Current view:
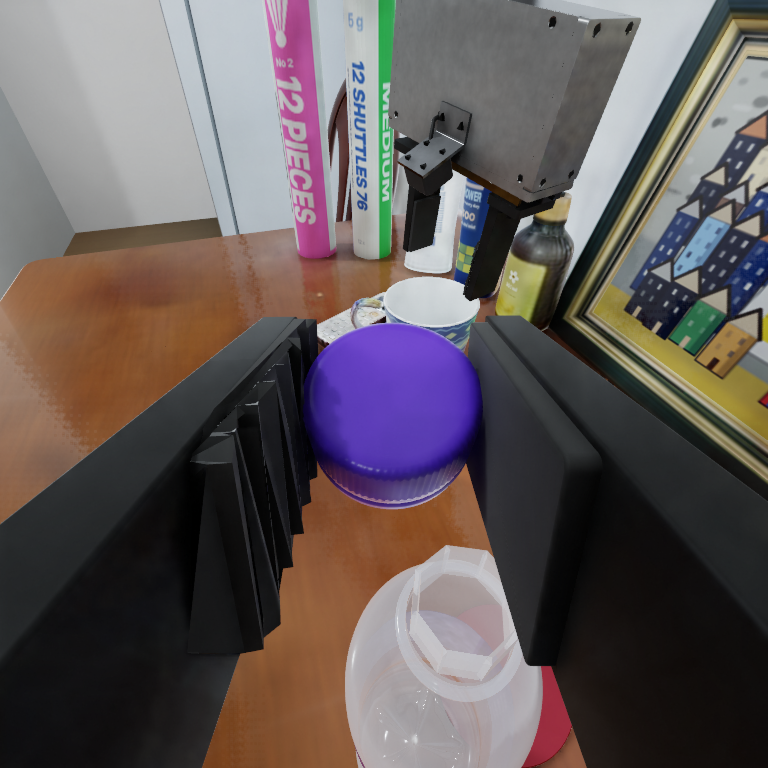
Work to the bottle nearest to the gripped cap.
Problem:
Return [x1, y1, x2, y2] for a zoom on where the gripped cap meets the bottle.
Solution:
[160, 280, 620, 740]
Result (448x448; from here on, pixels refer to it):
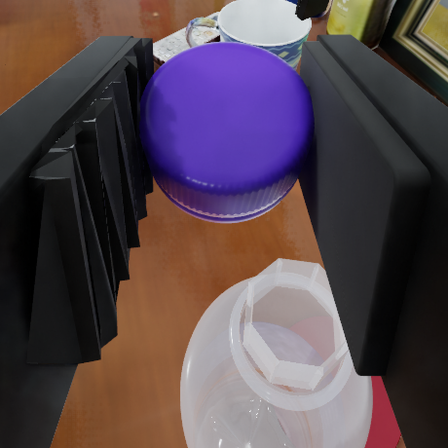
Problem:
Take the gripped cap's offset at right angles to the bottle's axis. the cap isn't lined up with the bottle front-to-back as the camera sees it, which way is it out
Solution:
back, away from the camera
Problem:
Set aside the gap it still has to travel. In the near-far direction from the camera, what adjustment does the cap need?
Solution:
Move it nearer the camera.
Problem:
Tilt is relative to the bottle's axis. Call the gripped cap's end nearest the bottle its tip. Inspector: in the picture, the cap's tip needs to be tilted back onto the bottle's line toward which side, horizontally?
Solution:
Right
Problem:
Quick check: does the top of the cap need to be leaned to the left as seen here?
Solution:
Yes.
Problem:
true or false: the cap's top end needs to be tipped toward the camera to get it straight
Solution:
false
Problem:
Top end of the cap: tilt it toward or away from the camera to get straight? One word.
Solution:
away
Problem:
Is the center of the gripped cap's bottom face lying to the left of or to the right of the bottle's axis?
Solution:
Left
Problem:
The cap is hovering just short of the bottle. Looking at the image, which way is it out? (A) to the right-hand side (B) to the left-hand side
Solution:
B
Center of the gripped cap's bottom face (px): (225, 149)
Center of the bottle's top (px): (299, 310)
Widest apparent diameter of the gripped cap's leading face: 150 px
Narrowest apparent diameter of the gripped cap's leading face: 135 px
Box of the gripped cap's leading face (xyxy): [150, 88, 300, 224]
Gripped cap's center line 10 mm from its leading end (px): (226, 124)
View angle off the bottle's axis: 22°
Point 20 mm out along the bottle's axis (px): (313, 269)
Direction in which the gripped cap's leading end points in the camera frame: [0.00, 0.55, 0.84]
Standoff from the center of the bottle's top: 33.4 mm
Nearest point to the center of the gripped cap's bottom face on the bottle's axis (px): (327, 233)
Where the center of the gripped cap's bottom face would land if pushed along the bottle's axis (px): (223, 234)
